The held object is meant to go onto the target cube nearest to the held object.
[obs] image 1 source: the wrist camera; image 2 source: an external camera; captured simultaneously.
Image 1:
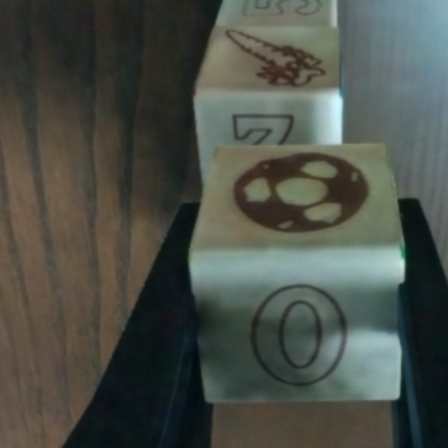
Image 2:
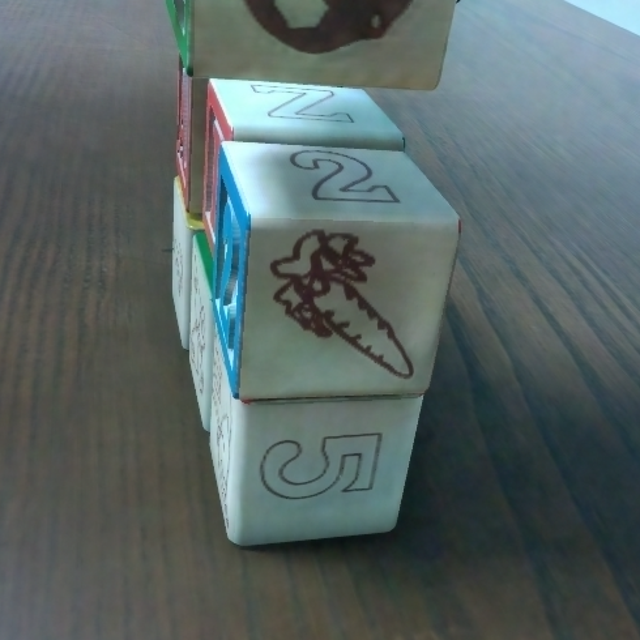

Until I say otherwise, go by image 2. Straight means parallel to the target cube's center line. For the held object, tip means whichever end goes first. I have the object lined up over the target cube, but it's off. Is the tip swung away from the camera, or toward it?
Away from the camera.

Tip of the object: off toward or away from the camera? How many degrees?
Away, 5°

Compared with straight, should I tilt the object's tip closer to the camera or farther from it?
Closer to the camera.

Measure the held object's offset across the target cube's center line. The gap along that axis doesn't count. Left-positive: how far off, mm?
8 mm

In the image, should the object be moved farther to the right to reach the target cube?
Yes

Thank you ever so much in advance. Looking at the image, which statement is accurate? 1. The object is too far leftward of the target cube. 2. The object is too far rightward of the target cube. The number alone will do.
1

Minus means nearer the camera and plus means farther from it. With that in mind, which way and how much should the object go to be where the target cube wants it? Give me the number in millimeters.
+2 mm

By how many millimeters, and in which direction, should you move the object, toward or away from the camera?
2 mm away from the camera

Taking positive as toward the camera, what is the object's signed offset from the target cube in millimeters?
+2 mm
